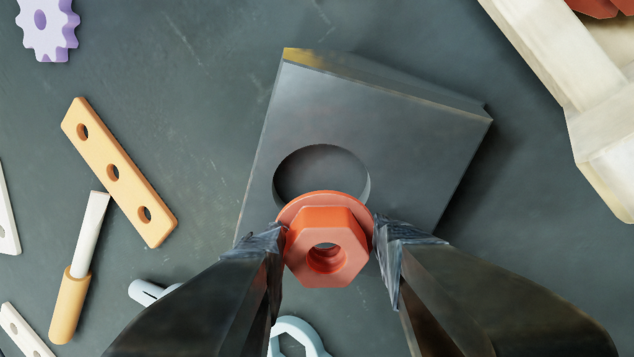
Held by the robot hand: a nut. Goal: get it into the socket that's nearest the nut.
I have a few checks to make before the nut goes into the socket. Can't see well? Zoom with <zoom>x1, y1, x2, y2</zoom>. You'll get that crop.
<zoom>230, 120, 450, 340</zoom>
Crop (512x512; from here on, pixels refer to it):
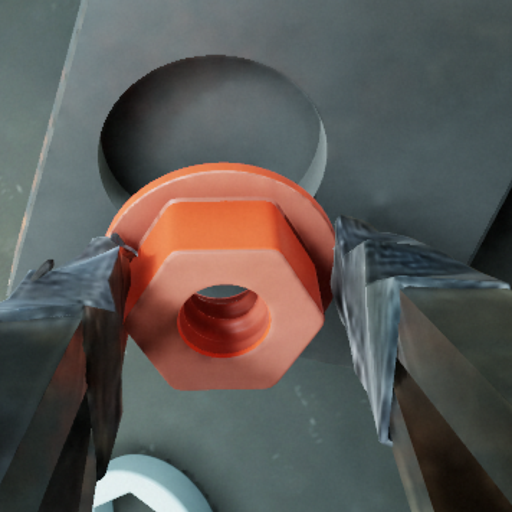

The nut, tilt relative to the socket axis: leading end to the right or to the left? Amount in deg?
0°

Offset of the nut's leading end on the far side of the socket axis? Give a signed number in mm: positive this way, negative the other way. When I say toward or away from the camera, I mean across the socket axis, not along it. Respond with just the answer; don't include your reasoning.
2

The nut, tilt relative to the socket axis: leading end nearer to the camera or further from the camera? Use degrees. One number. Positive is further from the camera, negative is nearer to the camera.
1

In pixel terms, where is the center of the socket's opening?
(212, 158)

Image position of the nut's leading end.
(219, 262)

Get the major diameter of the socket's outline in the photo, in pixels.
229

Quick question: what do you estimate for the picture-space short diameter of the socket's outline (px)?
194

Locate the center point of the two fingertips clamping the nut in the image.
(233, 249)

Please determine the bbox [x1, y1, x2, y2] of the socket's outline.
[97, 55, 326, 251]

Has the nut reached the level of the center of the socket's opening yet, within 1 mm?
No

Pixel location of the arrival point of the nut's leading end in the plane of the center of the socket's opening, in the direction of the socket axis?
(212, 171)

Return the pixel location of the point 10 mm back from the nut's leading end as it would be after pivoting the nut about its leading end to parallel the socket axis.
(223, 306)
